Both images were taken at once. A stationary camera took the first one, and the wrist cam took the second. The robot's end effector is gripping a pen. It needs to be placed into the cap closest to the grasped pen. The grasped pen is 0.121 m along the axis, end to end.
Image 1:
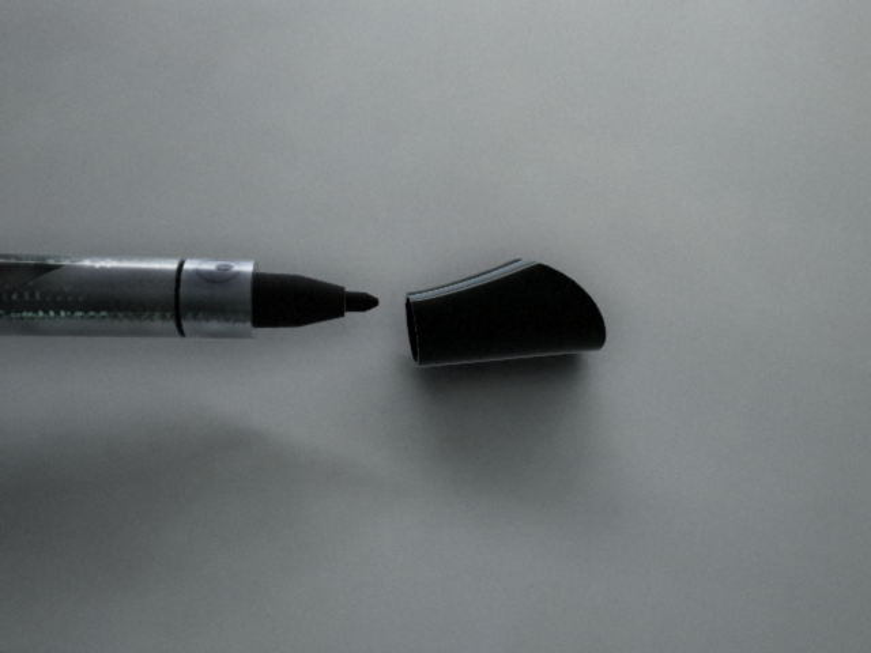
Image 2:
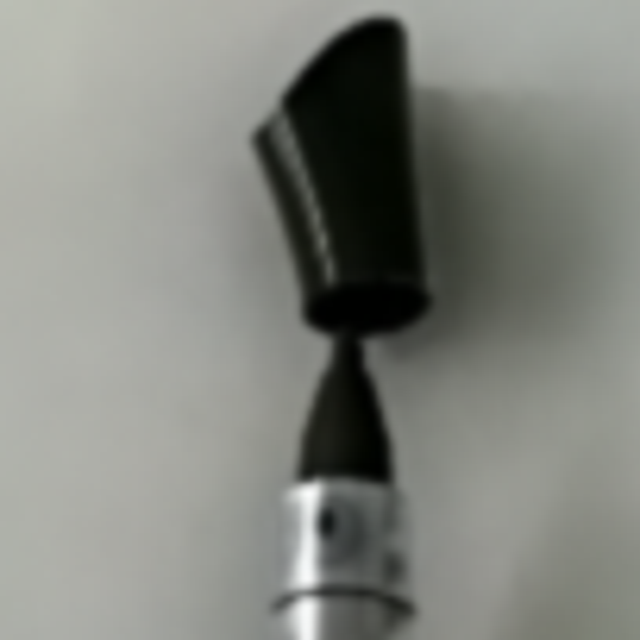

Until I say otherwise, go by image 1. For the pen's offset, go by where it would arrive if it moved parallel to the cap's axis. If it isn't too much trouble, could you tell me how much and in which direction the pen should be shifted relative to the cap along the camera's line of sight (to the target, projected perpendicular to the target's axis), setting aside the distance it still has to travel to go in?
4 mm away from the camera
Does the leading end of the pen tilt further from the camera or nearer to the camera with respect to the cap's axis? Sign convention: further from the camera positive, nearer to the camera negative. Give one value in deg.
0
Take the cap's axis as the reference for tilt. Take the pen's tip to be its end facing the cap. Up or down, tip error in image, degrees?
Down 8°
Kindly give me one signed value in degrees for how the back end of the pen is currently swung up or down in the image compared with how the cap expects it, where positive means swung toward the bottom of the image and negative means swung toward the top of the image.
-8°
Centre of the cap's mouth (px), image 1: (411, 330)
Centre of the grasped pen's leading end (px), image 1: (379, 302)
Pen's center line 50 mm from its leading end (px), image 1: (111, 296)
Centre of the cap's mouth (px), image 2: (367, 307)
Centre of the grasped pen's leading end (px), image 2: (346, 328)
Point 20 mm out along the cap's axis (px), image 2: (387, 460)
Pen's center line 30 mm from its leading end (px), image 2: (343, 565)
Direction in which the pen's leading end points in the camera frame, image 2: [0.01, -0.85, 0.53]
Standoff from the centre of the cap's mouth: 6 mm
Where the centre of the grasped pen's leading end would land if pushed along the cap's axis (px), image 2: (341, 280)
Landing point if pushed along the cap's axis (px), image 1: (410, 298)
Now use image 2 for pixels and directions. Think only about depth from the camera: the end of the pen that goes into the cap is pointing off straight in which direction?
Away from the camera
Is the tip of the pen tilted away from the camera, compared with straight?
Yes
